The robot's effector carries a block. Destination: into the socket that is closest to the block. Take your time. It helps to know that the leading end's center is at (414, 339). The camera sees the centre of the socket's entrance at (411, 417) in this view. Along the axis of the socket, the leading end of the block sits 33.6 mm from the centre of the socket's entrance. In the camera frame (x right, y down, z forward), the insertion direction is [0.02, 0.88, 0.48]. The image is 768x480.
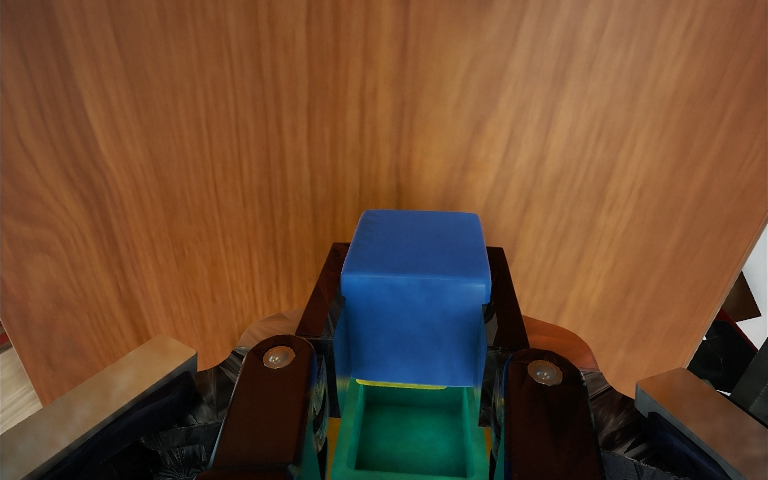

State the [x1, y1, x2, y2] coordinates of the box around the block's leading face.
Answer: [346, 299, 477, 392]

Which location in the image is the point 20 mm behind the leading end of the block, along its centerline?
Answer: (415, 276)

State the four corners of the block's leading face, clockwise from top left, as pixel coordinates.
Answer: (366, 299), (469, 305), (477, 392), (346, 382)

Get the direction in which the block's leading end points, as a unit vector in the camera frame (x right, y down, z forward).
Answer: [0.02, 0.87, 0.50]

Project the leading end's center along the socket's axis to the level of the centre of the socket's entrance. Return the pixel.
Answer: (412, 426)

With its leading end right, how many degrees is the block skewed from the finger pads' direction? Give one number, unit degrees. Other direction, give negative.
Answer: 0

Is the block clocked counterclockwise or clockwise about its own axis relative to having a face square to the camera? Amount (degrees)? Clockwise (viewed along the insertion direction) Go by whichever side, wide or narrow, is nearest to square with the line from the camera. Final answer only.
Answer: 2 degrees clockwise

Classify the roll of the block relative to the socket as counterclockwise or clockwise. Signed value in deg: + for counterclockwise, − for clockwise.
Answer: -1

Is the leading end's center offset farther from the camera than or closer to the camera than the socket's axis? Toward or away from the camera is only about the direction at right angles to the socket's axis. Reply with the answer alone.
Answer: closer
